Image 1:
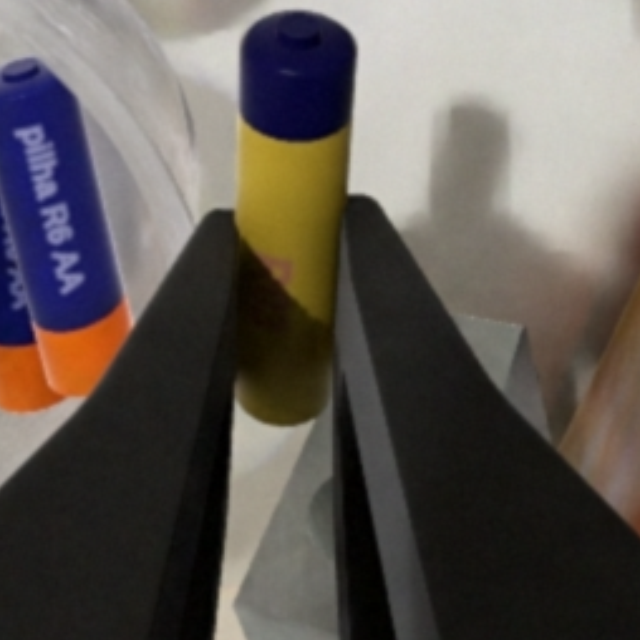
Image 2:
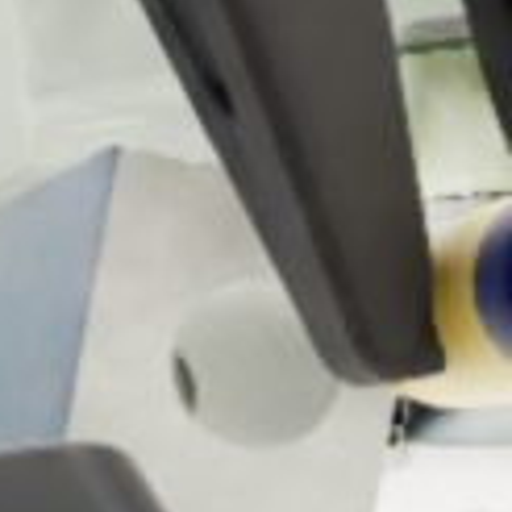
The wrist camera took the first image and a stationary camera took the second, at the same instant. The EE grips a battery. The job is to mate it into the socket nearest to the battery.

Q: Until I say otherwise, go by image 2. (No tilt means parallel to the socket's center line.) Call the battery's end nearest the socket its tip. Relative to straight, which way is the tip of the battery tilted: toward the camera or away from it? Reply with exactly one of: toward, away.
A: away
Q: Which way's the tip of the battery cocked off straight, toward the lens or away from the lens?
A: Away
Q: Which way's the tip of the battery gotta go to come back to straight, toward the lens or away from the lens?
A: Toward
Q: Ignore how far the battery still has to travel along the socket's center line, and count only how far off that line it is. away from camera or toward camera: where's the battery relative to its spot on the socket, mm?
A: away from camera, 3 mm
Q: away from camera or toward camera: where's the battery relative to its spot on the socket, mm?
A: away from camera, 3 mm
